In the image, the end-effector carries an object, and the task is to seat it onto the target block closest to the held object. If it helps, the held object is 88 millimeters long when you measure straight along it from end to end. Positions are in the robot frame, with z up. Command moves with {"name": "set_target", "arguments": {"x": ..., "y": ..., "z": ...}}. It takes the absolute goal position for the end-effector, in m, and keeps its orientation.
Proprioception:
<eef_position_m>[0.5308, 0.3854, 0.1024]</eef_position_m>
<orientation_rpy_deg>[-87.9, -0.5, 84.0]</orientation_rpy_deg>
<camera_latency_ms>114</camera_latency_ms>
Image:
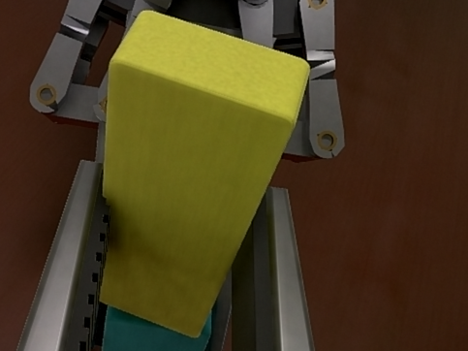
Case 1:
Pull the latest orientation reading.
[-87.9, -0.5, 84.0]
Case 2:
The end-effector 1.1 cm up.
{"name": "set_target", "arguments": {"x": 0.5308, "y": 0.3854, "z": 0.1134}}
